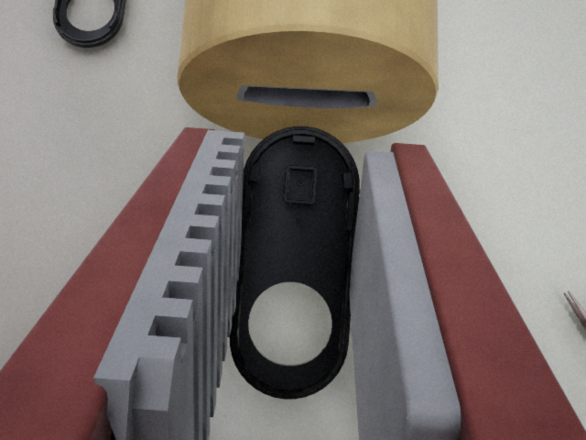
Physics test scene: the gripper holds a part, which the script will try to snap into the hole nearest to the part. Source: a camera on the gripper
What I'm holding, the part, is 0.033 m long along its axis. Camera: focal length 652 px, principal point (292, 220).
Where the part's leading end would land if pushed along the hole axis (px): (306, 92)
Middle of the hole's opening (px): (306, 98)

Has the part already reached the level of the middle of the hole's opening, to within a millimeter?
No
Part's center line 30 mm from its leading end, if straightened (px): (293, 383)
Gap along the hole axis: 4.4 mm
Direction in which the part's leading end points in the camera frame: [0.08, -1.00, 0.02]
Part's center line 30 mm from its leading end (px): (286, 376)

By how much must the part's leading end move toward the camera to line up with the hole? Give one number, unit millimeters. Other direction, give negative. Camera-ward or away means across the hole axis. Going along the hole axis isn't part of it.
-1.6

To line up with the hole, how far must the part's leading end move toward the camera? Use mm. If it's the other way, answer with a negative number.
-1.6

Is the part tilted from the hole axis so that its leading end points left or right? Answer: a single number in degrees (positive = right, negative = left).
2

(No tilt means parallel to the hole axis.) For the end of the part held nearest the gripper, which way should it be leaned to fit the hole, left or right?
right
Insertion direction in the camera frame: [0.05, -0.97, 0.25]

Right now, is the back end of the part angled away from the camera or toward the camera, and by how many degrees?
Away from the camera, 13 degrees

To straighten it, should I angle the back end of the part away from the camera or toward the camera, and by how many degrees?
Toward the camera, 13 degrees
